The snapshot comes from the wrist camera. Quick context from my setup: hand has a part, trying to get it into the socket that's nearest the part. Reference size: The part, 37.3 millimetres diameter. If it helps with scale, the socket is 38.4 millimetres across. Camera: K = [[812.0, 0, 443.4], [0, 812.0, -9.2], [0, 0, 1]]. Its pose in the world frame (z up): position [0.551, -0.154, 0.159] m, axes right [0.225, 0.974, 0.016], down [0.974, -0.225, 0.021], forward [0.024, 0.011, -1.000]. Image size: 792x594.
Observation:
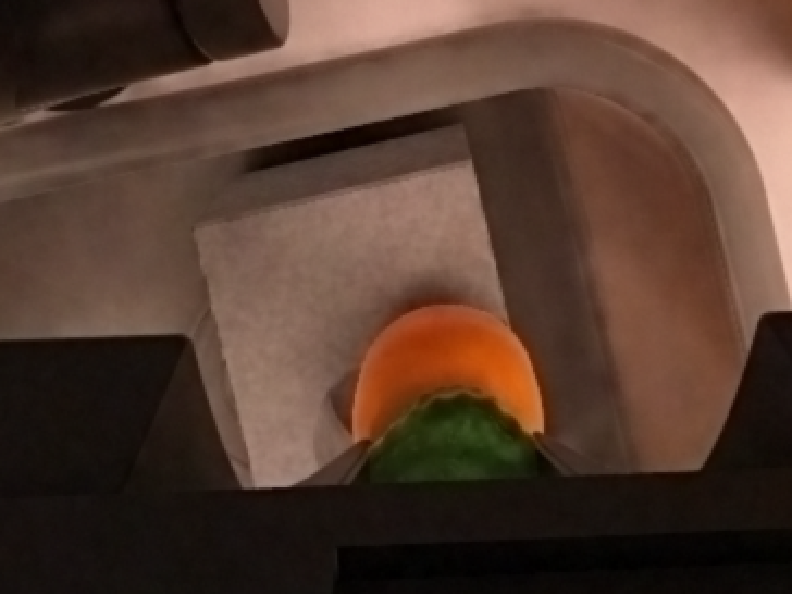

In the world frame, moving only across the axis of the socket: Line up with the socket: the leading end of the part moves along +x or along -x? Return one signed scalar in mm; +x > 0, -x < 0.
13.3
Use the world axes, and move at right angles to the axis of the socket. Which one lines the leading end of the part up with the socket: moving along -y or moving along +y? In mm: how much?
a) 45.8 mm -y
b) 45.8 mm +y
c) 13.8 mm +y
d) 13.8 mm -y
d
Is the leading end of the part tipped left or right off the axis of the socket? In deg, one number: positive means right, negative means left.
0.5
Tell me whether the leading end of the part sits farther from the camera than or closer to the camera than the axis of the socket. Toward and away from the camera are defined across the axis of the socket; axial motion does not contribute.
closer
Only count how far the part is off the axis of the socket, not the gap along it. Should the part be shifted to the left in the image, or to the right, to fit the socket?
It should be shifted to the left.
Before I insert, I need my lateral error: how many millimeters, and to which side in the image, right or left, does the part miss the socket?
10.1 mm, right
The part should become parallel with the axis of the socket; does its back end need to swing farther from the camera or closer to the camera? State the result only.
farther
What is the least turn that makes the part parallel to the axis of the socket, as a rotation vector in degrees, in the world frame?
[1, 4, 0]
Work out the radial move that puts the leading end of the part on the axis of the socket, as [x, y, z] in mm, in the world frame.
[13.3, -13.8, 0.0]
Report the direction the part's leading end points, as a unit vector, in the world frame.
[0.07, -0.01, -1.00]
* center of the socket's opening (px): (399,439)
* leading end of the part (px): (447,391)
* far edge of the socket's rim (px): (397,524)
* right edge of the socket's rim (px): (485,440)
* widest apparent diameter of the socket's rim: 172 px
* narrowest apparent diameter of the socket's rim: 169 px
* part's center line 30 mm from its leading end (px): (449,468)
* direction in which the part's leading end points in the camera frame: [-0.01, 0.05, 1.00]
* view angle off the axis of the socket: 30.2°
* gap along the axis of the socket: 10.1 mm
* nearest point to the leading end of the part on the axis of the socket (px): (397,467)
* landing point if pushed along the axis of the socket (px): (446,367)
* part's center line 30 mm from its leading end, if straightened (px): (450,480)
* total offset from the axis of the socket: 19.1 mm
